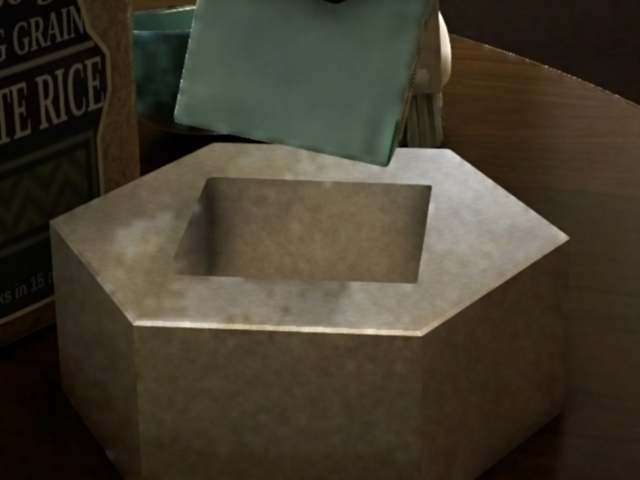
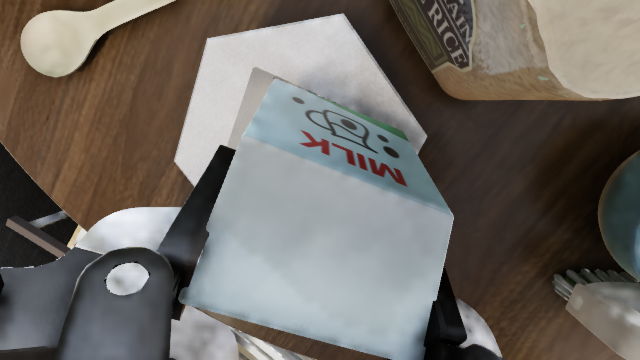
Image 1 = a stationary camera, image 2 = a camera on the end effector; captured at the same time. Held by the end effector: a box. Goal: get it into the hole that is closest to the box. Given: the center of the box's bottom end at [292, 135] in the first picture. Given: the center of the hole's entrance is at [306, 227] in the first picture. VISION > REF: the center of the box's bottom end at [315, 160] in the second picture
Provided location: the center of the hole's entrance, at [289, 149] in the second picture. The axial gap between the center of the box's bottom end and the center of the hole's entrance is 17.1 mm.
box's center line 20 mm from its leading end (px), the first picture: [310, 53]
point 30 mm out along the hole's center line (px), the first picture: [304, 107]
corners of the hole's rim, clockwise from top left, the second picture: [253, 65], [372, 118], [322, 226], [217, 176]
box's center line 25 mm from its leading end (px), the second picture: [314, 194]
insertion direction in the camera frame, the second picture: [0.18, -0.24, 0.95]
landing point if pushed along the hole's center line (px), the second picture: [323, 154]
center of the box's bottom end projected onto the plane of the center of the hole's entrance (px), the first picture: [293, 201]

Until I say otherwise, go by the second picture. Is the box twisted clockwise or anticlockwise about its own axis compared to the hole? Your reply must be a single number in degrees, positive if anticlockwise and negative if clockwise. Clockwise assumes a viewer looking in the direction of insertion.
-1

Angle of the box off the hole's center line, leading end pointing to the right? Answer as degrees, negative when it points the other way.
-9

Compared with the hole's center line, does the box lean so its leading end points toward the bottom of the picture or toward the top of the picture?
up

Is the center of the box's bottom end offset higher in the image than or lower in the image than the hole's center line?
lower

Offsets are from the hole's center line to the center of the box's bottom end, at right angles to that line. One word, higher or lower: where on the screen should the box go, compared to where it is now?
higher

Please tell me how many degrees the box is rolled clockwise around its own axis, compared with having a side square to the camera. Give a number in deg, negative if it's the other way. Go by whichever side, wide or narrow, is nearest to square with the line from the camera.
+20

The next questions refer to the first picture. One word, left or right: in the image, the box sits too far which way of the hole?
left

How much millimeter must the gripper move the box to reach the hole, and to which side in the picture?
2.9 mm to the right
